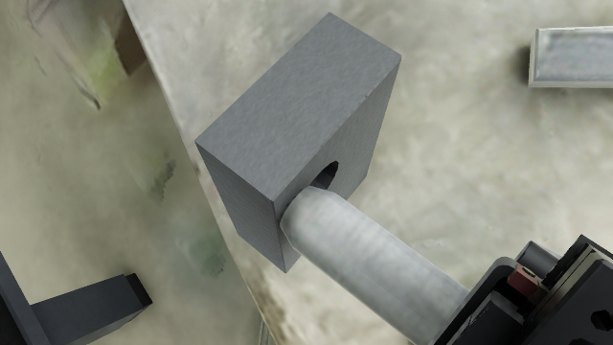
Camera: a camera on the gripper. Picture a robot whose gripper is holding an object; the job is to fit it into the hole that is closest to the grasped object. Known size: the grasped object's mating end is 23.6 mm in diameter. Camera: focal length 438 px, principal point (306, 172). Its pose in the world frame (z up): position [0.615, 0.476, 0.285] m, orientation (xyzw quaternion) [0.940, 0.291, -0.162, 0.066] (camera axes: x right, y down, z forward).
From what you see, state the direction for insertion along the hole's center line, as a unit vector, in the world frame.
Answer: [-1.00, 0.00, 0.00]
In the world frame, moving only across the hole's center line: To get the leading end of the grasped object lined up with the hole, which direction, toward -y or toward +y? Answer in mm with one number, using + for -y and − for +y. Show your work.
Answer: Move toward the bottom of the picture ≈ -8.6 mm, along [0.00, -0.96, 0.27]
Move away from the viewer ≈ 16.0 mm, along [0.00, -0.27, -0.96]
y: -8.6 × -0.96 + 16.0 × -0.27 = 3.9 mm
Answer: -3.9
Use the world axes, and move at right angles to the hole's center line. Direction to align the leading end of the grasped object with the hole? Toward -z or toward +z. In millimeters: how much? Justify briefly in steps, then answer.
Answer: Move toward the bottom of the picture ≈ -8.6 mm, along [0.00, -0.96, 0.27]
Move away from the viewer ≈ 16.0 mm, along [0.00, -0.27, -0.96]
z: -8.6 × 0.27 + 16.0 × -0.96 = -17.7 mm
Answer: 17.7 mm -z
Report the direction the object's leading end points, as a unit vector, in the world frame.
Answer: [-1.00, 0.00, 0.00]
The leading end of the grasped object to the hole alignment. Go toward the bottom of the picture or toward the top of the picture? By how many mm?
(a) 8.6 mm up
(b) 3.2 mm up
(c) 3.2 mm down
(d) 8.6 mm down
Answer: a
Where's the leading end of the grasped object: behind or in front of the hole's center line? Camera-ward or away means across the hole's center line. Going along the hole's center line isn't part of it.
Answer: In front
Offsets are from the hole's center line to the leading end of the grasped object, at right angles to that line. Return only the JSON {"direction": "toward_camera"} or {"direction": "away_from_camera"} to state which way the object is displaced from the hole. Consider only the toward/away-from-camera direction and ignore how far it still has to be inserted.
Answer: {"direction": "toward_camera"}
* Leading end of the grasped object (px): (296, 206)
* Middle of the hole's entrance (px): (315, 191)
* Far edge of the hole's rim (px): (321, 197)
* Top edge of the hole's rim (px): (338, 161)
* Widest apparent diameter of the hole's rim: 75 px
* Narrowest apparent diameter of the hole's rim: 17 px
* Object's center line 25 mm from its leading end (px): (354, 250)
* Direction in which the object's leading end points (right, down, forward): [-0.78, -0.57, 0.27]
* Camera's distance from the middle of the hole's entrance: 16.9 cm
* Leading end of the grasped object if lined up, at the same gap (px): (318, 193)
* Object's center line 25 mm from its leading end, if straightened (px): (353, 250)
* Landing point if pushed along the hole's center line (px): (293, 204)
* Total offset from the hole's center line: 18.1 mm
